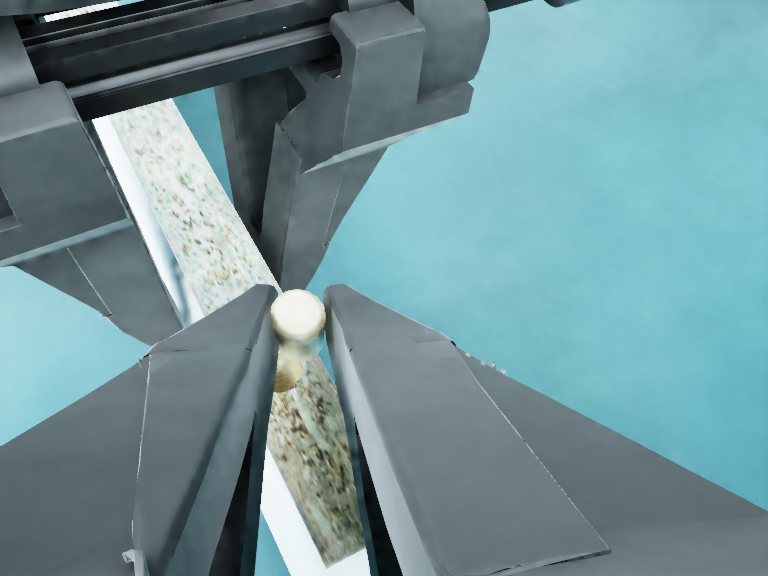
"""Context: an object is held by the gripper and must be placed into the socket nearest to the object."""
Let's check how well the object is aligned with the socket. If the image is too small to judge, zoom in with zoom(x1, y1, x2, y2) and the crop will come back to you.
zoom(180, 110, 500, 430)
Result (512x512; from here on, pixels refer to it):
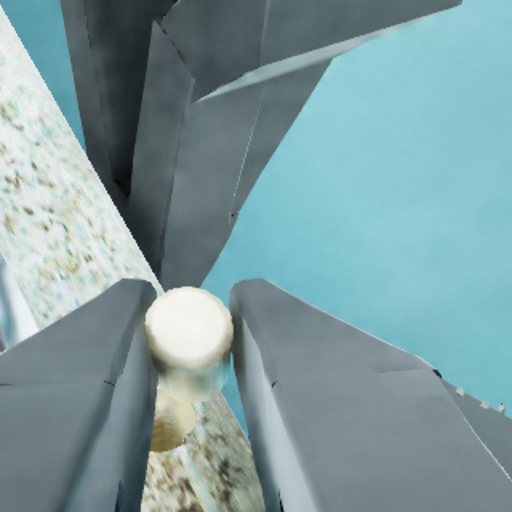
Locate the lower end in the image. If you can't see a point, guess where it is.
(191, 370)
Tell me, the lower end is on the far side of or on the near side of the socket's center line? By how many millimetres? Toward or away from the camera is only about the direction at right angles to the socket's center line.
Far side, 0.5 mm
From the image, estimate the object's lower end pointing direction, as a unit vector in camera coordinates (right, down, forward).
[-0.10, 0.24, 0.97]
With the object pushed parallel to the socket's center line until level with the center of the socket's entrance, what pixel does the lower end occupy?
(193, 413)
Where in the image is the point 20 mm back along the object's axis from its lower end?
(189, 334)
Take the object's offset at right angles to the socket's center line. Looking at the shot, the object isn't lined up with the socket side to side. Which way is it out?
Right
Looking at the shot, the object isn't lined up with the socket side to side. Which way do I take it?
Left
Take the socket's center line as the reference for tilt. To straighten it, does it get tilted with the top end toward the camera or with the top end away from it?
Top away
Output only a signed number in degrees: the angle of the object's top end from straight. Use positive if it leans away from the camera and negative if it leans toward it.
-24
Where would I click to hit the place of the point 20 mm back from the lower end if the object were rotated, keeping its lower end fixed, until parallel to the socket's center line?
(187, 252)
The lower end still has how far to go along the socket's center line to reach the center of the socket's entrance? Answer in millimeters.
8.7 mm
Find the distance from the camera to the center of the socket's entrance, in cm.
13.6 cm
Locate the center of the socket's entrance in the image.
(160, 419)
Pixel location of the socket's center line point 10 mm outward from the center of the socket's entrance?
(156, 370)
